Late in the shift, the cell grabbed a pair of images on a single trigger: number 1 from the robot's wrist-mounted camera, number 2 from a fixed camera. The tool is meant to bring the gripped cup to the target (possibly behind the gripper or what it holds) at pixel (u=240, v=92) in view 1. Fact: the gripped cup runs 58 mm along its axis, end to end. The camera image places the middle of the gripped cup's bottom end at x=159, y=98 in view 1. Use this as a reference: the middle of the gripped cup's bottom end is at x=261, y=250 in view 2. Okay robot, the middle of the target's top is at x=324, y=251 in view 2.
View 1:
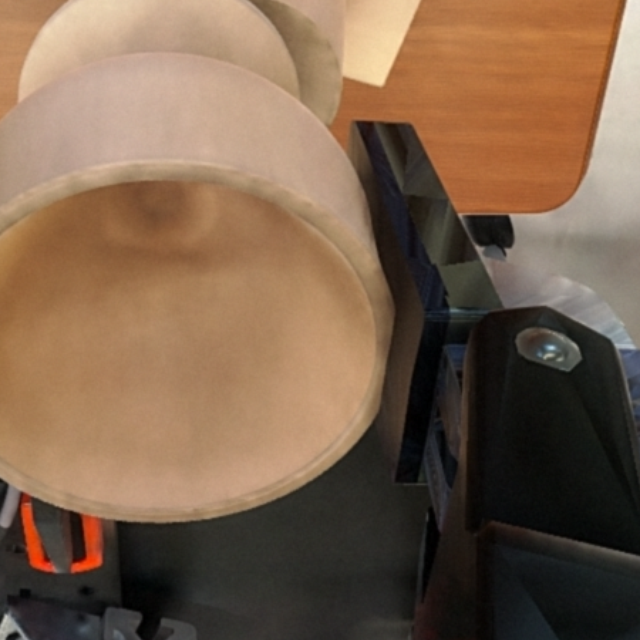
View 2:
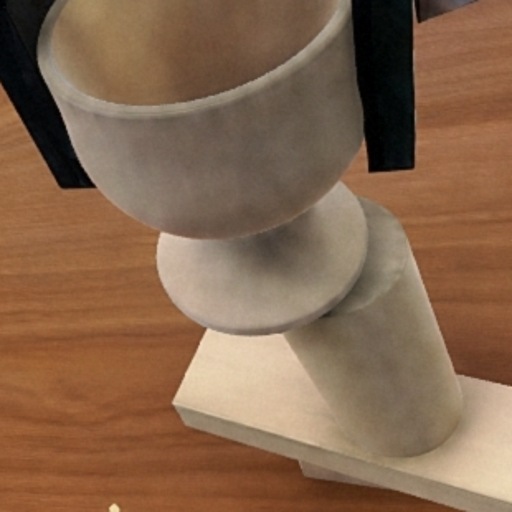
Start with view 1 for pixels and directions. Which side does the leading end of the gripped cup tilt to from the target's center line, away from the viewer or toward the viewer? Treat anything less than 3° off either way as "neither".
neither
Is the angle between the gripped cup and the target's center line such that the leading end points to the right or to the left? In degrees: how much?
1° left
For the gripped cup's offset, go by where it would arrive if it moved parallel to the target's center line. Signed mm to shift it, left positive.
-12 mm
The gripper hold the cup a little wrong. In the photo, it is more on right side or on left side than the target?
Left side
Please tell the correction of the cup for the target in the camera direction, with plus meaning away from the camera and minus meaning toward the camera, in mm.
+1 mm
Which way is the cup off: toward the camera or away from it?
Toward the camera, 1 mm.
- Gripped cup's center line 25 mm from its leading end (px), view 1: x=161, y=187
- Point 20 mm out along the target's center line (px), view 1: x=249, y=157
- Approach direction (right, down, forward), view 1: [-0.02, -0.46, 0.89]
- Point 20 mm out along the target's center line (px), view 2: x=310, y=180
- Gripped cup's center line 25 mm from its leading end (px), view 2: x=236, y=163
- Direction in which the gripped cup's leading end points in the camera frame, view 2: [0.26, 0.58, 0.77]
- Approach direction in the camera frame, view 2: [0.28, 0.59, 0.75]
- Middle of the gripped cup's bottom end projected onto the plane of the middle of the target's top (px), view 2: x=263, y=256
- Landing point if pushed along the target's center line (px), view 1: x=160, y=93
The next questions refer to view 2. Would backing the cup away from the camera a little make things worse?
Yes
